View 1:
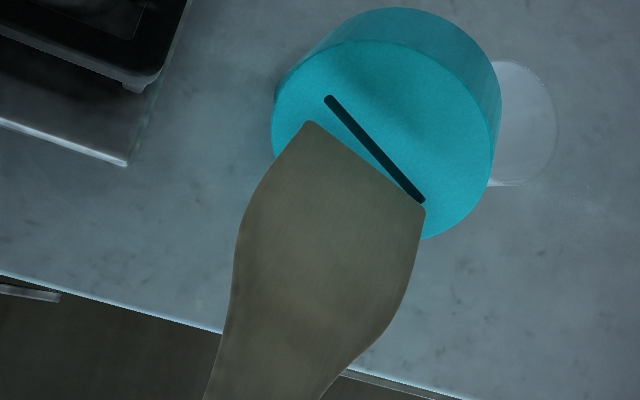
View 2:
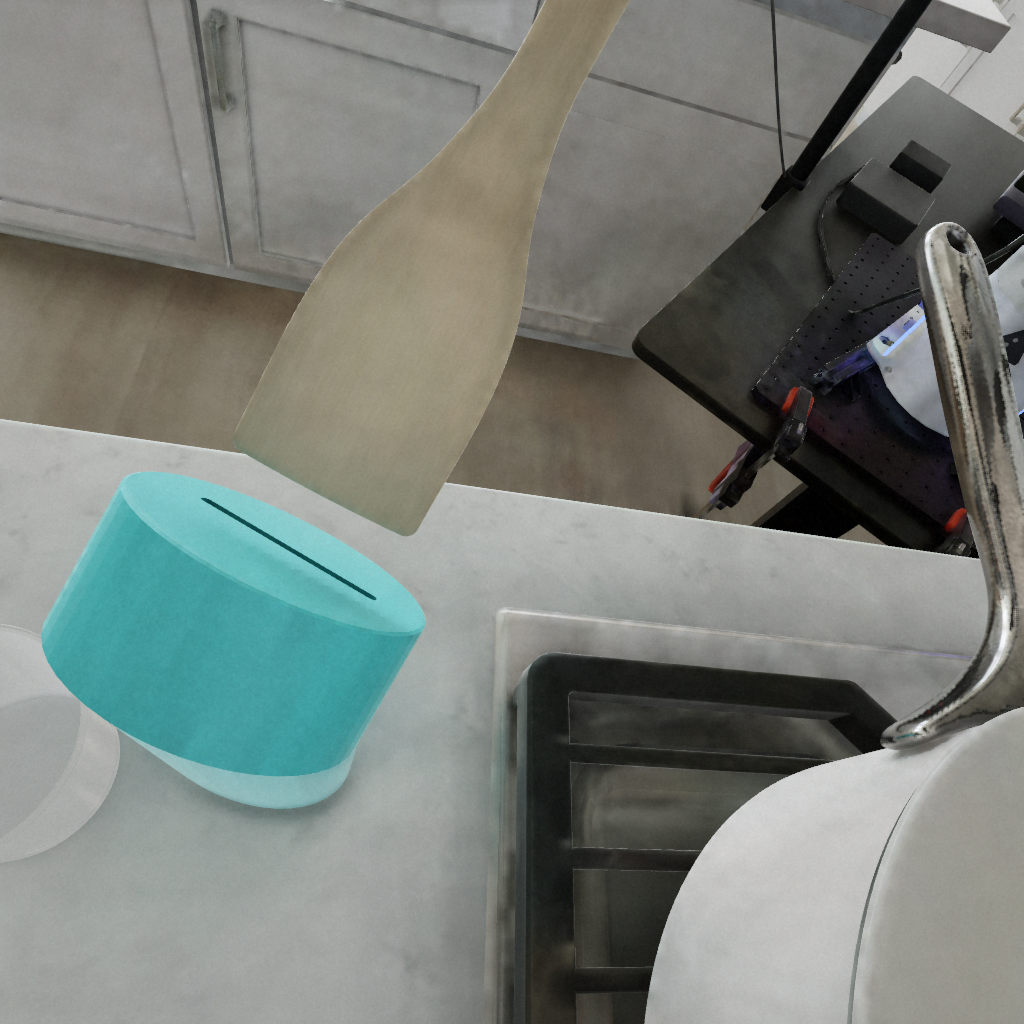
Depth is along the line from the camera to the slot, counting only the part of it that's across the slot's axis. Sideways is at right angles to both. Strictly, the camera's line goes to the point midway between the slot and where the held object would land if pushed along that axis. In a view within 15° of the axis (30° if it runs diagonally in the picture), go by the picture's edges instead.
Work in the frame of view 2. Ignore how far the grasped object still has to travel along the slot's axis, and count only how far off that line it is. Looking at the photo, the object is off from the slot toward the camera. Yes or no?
Yes
